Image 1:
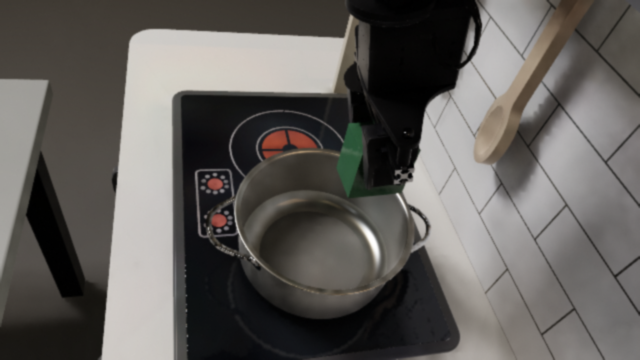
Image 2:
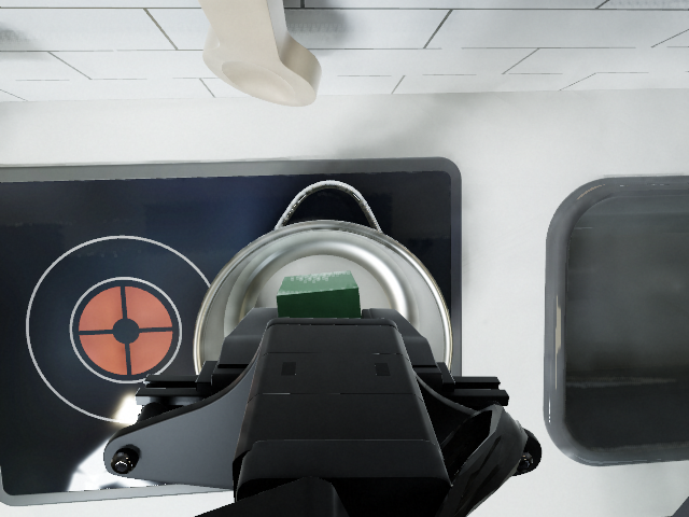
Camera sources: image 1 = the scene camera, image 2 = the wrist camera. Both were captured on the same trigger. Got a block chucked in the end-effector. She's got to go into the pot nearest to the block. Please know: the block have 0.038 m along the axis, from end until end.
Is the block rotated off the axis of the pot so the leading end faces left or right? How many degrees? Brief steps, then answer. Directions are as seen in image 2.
Leading end at (321, 318)
10 mm back along its center line: (321, 324)
If it were straight, that would be at (322, 324)
The difference has a component of 0.4 px left
At about 2.65 px/mm, that's 0.4 / 2.65 = 0.2 mm
Its back end leans asin(0.2 / 10) = 1° that way, so its leading end points right
Answer: 1° right
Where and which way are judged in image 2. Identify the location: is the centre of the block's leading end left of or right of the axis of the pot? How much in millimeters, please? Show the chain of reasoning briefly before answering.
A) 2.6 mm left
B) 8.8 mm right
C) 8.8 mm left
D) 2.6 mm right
Leading end at (321, 318), pot at (325, 351)
Gap along the axis ≈ 28.7 mm
Pushed straight in, it lands at (320, 303)
Its miss has a component of 5.6 px left
Scale that way ≈ 2.16 px/mm
Offset = 5.6 / 2.16 = 2.6 mm
Answer: A
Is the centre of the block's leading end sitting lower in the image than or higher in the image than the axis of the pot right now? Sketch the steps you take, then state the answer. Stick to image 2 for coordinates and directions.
Leading end at (321, 318), pot at (325, 351)
Gap along the axis ≈ 28.7 mm
Pushed straight in, it lands at (320, 303)
Its miss has a component of 47.4 px up in the image
Scale that way ≈ 2.11 px/mm
Offset = 47.4 / 2.11 = 22.5 mm
Answer: Higher
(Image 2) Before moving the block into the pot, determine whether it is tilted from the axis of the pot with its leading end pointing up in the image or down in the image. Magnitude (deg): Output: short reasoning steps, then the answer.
Leading end at (321, 318)
10 mm back along its center line: (321, 324)
If it were straight, that would be at (322, 324)
The difference has a component of 0.3 px down in the image
At about 2.59 px/mm, that's 0.3 / 2.59 = 0.1 mm
Its back end leans asin(0.1 / 10) = 1° that way, so its leading end points up in the image
Answer: 1° up
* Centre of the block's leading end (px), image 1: (368, 180)
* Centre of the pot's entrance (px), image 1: (326, 212)
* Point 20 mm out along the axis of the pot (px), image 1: (332, 192)
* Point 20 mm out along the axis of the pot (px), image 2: (327, 365)
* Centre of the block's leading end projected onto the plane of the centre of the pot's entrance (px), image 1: (357, 208)
